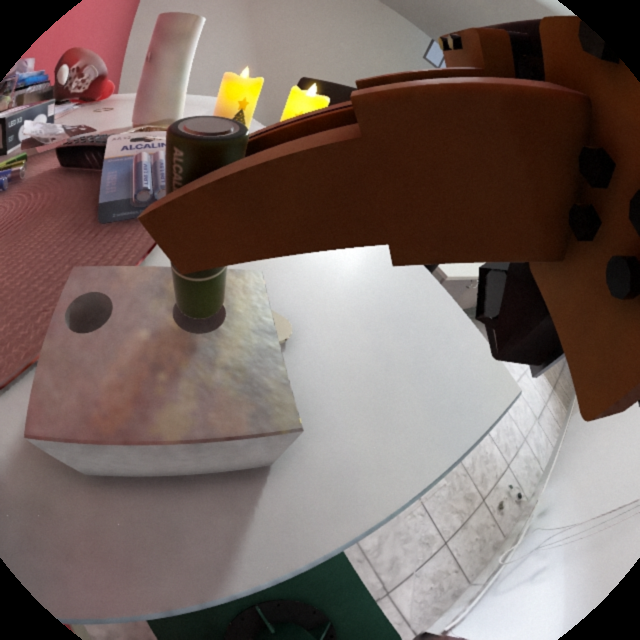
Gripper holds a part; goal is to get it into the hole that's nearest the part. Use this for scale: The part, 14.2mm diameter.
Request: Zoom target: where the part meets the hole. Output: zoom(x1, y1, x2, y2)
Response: zoom(70, 60, 390, 380)
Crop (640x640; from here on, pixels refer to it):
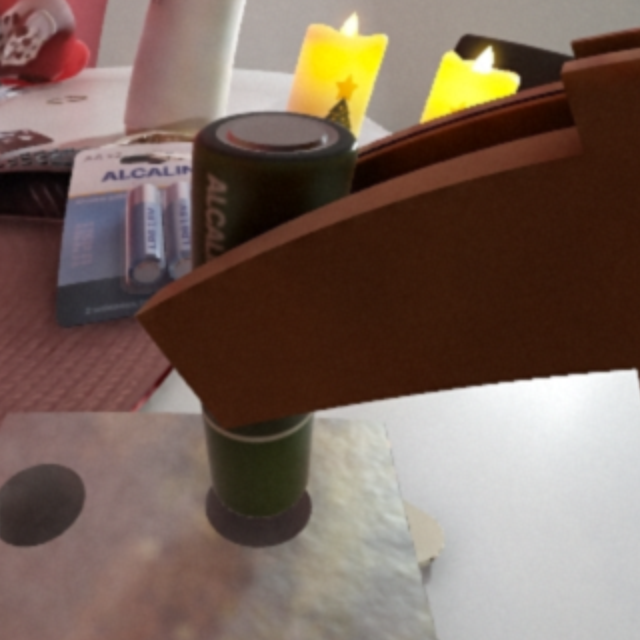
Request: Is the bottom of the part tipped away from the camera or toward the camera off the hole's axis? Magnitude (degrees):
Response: away, 9°
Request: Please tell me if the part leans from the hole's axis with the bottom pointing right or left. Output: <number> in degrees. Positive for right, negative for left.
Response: 3
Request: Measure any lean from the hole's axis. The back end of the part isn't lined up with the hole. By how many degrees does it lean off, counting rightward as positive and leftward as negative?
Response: -3°
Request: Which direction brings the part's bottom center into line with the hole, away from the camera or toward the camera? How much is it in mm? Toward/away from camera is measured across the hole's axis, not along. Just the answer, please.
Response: toward, 0.6 mm
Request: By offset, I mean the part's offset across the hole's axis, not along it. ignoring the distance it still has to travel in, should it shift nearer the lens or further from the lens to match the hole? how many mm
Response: nearer the lens, 0.6 mm
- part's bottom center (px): (260, 483)
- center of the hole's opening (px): (258, 503)
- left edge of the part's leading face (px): (216, 483)
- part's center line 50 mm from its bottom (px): (277, 131)
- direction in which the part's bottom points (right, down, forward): [-0.33, 0.53, 0.78]
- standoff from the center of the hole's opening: 3.7 mm
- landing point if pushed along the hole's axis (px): (259, 500)
